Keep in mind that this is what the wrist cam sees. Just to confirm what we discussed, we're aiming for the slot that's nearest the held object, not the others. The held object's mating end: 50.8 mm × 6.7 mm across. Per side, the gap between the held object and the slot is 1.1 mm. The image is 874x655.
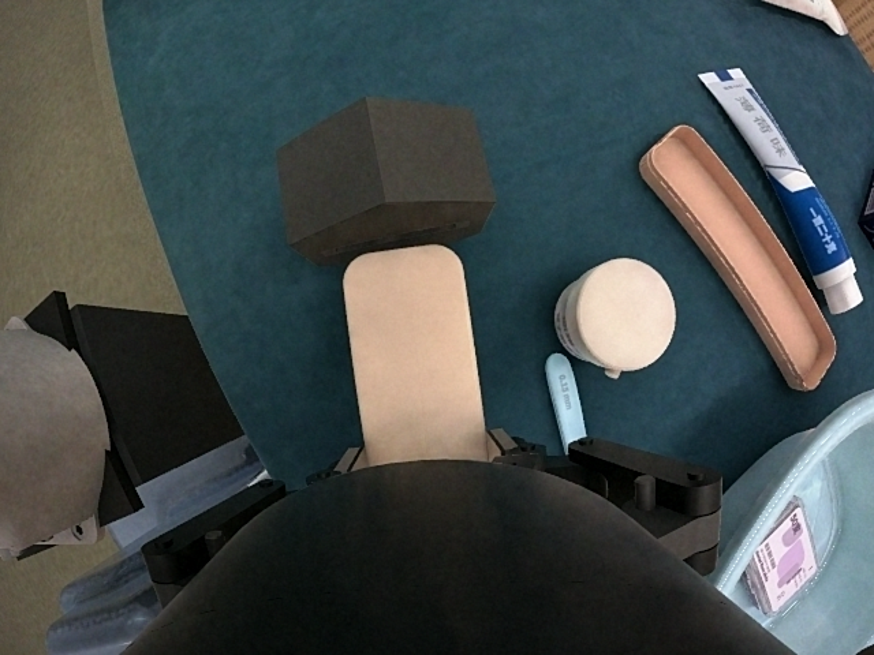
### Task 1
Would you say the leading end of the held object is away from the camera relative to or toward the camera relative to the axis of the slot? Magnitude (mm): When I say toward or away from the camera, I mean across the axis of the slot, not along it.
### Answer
Hard to tell from this view: somewhere between 5 mm toward and 6 mm away. I'd look again from closer, or from another side.

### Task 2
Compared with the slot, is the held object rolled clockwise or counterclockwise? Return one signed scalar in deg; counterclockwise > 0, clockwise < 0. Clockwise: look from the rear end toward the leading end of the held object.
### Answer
0

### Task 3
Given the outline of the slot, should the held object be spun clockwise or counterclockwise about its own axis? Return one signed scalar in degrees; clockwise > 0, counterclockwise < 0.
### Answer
0

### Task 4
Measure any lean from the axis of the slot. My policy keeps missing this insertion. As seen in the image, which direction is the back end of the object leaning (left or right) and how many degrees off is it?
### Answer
Left, 4 degrees

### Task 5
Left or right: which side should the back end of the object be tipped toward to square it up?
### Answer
Right
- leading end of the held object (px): (399, 249)
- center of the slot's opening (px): (395, 237)
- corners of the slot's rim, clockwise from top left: (333, 248), (456, 222), (455, 228), (338, 253)
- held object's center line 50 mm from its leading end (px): (415, 367)
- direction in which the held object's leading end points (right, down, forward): [-0.14, -0.99, 0.05]
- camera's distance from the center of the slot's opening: 18.8 cm
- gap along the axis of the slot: 6 mm
